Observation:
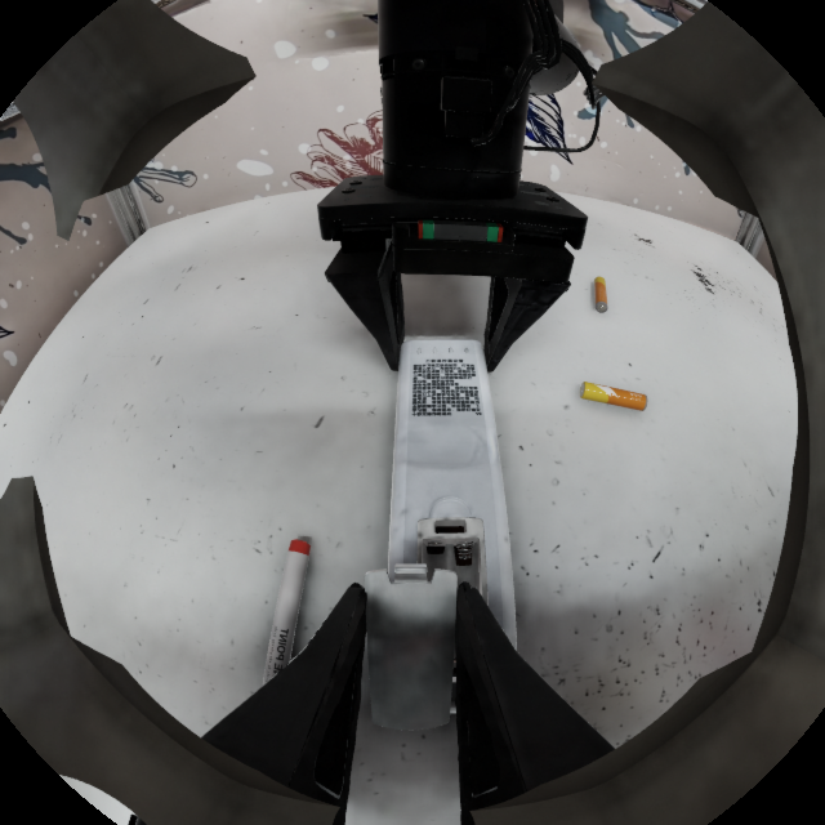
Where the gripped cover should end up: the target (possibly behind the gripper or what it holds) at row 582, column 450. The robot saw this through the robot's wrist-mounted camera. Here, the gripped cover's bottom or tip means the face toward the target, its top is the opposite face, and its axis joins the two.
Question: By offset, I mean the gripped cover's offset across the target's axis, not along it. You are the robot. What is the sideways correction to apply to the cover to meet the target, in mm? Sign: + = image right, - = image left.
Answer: +13.4 mm
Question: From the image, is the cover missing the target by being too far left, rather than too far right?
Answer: Yes
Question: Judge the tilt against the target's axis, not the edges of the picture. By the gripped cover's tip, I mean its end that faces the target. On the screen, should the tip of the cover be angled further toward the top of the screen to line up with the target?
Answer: No
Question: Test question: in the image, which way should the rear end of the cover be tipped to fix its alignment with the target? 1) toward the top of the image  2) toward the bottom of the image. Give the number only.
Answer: 1
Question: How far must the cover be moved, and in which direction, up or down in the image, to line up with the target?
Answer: 1.9 mm down
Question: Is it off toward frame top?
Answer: Yes
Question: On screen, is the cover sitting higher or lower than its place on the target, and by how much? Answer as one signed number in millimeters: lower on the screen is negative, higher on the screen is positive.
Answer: +1.9 mm
